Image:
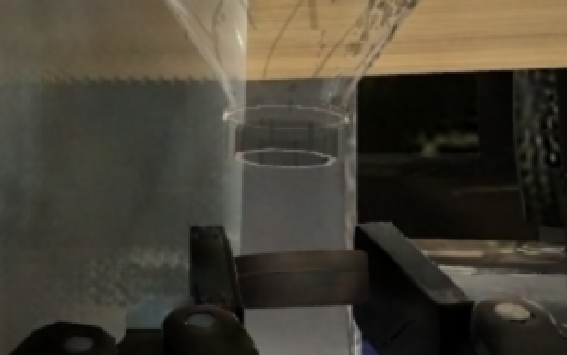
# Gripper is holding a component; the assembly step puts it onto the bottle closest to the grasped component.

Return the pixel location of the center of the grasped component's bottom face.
(295, 255)

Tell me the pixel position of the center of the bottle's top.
(284, 159)

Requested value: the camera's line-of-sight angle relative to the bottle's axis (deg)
79°

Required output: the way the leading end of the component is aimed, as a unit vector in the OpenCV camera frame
[-0.04, -0.96, 0.27]

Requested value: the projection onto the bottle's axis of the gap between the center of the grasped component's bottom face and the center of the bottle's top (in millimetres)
19.1 mm

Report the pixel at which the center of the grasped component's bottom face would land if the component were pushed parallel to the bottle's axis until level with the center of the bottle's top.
(296, 158)

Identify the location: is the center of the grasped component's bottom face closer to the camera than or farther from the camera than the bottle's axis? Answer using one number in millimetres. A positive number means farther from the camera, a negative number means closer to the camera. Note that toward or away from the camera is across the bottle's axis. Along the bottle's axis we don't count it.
-1.7

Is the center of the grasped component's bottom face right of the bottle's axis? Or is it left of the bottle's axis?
right

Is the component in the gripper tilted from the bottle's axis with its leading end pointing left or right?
left

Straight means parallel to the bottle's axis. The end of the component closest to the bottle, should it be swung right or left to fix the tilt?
It should be swung right.

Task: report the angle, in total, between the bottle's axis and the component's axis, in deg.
7°
